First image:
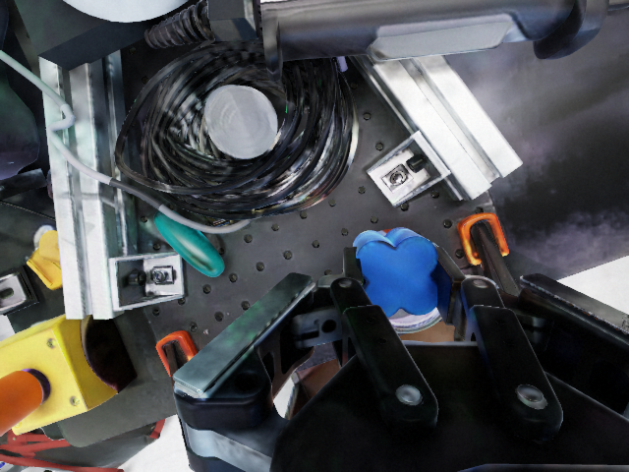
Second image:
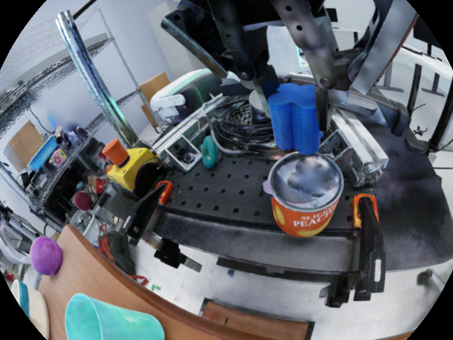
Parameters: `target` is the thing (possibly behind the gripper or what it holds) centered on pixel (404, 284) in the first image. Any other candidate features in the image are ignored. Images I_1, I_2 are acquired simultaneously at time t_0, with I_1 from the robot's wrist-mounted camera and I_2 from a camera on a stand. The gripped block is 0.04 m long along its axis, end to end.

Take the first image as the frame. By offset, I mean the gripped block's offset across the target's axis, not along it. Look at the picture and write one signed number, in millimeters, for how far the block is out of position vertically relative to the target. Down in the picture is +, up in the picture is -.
-19.1 mm
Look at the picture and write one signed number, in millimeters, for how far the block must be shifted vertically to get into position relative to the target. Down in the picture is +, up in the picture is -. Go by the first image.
+19.1 mm
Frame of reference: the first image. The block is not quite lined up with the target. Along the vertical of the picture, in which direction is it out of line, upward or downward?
Upward
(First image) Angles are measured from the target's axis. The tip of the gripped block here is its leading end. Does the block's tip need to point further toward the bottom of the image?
Yes
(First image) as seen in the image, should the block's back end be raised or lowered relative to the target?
it should be raised.
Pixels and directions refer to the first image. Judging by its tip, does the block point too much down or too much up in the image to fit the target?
up
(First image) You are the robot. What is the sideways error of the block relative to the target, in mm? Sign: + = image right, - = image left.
-14.4 mm
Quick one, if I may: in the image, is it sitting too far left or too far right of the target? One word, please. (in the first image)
left
